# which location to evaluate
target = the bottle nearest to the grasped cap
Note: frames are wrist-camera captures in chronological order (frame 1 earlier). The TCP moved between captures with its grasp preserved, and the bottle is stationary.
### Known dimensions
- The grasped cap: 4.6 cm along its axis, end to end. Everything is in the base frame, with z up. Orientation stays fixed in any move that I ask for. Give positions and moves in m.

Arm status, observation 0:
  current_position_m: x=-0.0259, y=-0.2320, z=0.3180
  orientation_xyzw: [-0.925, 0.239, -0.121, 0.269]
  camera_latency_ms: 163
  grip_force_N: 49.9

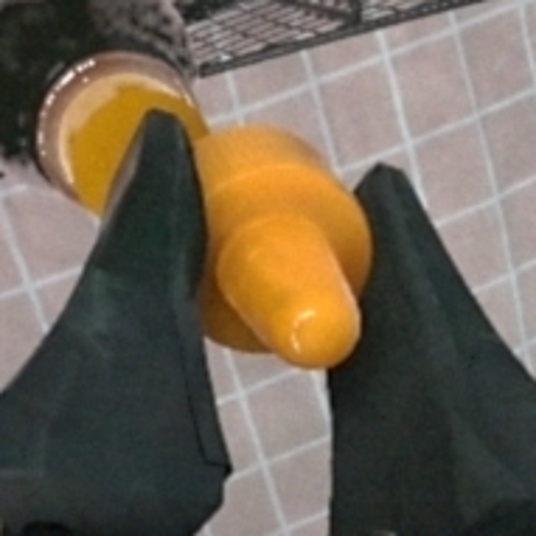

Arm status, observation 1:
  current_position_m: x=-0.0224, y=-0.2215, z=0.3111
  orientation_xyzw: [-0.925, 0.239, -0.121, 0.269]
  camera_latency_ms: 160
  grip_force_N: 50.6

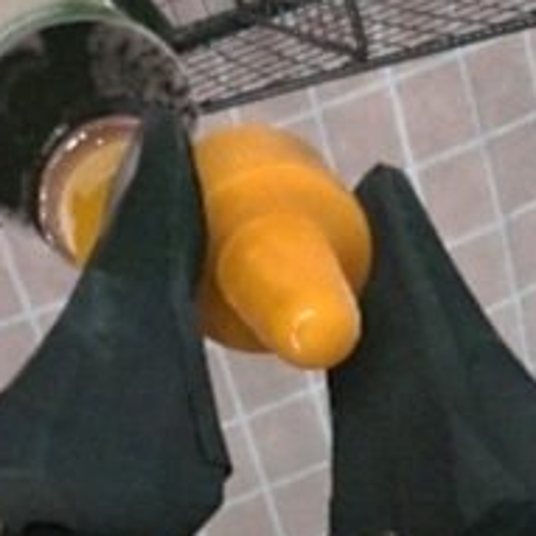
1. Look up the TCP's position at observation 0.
x=-0.0259, y=-0.2320, z=0.3180
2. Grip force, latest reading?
50.6 N
